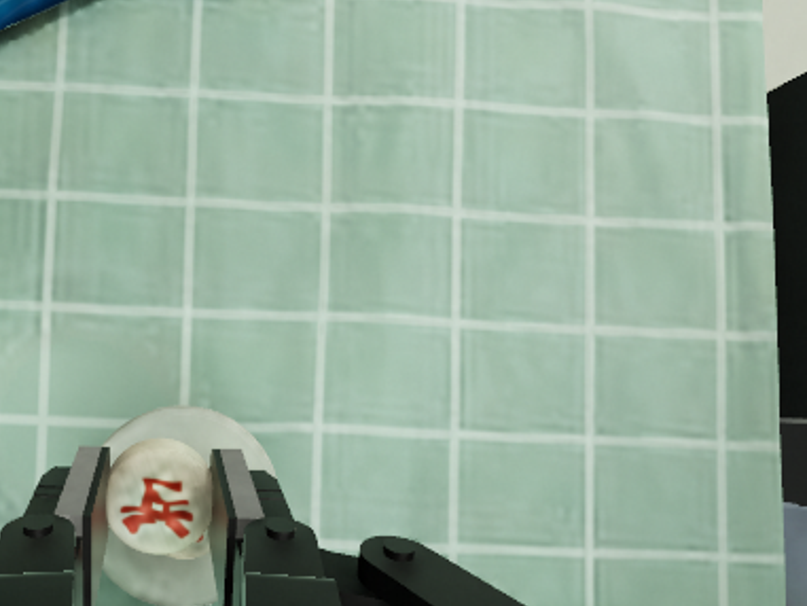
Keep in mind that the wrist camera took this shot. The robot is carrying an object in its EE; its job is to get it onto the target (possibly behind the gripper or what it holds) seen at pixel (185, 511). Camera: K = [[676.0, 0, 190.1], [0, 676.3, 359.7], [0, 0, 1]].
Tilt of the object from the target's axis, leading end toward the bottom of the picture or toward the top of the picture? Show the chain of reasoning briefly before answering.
Leading end at [159, 487]
10 mm back along its center line: [159, 504]
If it were straight, that would be at [159, 492]
The difference has a component of 12.3 px toward the bottom of the picture
At about 4.6 px/mm, that's 12.3 / 4.6 = 2.7 mm
Its rear end leans asin(2.7 / 10) = 16° that way, so its leading end points toward the top of the picture
Answer: up

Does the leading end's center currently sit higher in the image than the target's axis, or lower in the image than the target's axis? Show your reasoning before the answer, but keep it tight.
Leading end at [159, 487], target at [185, 511]
Gap along the axis ≈ 17.7 mm
Pushed straight on, it lands at [160, 478]
Its miss has a component of 33.1 px toward the top of the picture
Scale that way ≈ 3.88 px/mm
Offset = 33.1 / 3.88 = 8.5 mm
Answer: higher

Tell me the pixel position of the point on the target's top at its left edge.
[137, 511]

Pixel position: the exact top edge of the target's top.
[185, 463]

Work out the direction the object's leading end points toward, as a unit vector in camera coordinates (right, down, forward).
[-0.04, -0.20, 0.98]

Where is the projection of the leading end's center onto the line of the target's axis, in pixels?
[187, 523]
